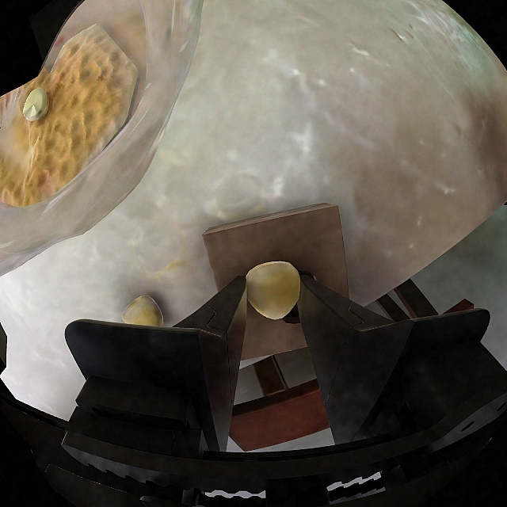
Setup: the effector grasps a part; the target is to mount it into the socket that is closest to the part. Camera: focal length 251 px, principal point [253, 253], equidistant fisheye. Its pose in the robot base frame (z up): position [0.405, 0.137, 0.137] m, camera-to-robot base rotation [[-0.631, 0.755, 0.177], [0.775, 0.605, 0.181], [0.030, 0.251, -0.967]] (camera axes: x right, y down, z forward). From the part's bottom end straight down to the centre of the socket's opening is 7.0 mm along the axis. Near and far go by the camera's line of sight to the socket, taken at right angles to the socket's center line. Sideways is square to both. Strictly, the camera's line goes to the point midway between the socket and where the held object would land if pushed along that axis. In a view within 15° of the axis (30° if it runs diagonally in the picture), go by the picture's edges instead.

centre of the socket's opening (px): [294, 298]
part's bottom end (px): [273, 284]
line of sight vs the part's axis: 34 deg
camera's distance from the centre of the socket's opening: 12.8 cm
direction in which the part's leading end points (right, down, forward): [-0.03, -0.44, 0.90]
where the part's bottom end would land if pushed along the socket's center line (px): [272, 279]
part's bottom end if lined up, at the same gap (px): [297, 304]
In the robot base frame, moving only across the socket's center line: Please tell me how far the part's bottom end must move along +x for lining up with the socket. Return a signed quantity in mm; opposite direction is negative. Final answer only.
1
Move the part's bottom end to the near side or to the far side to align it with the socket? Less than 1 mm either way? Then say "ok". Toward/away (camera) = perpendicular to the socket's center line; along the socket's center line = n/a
far side
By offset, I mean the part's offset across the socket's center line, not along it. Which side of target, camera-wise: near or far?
Near.
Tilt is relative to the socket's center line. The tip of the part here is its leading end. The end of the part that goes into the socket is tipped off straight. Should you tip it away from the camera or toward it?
away
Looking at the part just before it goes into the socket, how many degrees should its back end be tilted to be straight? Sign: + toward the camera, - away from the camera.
+11°
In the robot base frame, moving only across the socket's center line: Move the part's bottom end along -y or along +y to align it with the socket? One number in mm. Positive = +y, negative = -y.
16
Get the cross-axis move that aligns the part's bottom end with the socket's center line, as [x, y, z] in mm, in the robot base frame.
[0.8, 15.9, 0.0]
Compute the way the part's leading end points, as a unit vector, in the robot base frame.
[-0.16, -0.13, -0.98]
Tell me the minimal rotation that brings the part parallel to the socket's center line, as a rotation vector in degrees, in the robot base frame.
[7, -9, 0]
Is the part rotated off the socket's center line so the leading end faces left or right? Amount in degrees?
right, 4 deg
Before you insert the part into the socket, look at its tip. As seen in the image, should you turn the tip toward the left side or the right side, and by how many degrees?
The left side, 4 degrees
